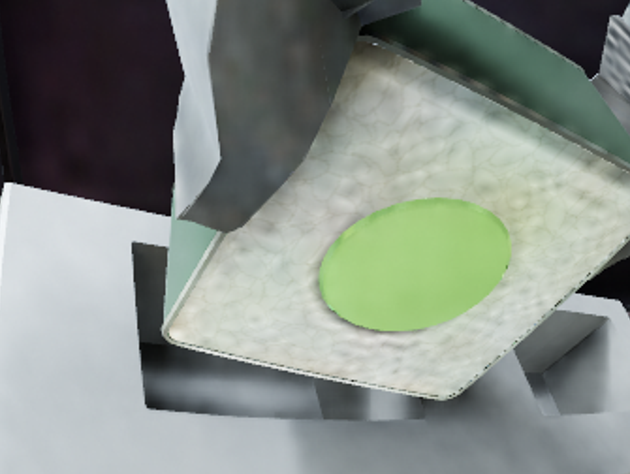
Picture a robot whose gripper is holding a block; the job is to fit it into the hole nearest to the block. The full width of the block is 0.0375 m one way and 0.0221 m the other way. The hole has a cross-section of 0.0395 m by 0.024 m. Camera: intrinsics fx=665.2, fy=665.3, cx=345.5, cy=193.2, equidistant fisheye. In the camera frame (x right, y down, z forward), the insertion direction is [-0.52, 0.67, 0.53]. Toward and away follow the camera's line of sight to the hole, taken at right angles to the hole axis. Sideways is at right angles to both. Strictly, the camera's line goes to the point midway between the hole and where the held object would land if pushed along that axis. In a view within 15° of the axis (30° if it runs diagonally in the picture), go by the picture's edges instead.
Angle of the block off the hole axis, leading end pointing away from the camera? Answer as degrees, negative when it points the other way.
0
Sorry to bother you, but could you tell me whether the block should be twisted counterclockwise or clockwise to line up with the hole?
Counterclockwise
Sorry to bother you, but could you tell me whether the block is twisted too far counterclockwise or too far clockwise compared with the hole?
Clockwise
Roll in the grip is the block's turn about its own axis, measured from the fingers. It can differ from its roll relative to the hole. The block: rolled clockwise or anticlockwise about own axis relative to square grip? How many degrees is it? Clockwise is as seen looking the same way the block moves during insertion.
clockwise, 9°
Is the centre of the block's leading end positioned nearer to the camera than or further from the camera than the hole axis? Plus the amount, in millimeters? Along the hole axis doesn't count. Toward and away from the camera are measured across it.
nearer, 0.8 mm
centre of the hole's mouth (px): [283, 336]
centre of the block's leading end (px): [309, 302]
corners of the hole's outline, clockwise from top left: [130, 239], [378, 282], [427, 420], [145, 410]
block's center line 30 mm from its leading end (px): [457, 117]
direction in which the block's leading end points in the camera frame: [-0.51, 0.68, 0.53]
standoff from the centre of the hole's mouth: 8.0 mm
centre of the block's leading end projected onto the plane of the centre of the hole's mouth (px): [279, 338]
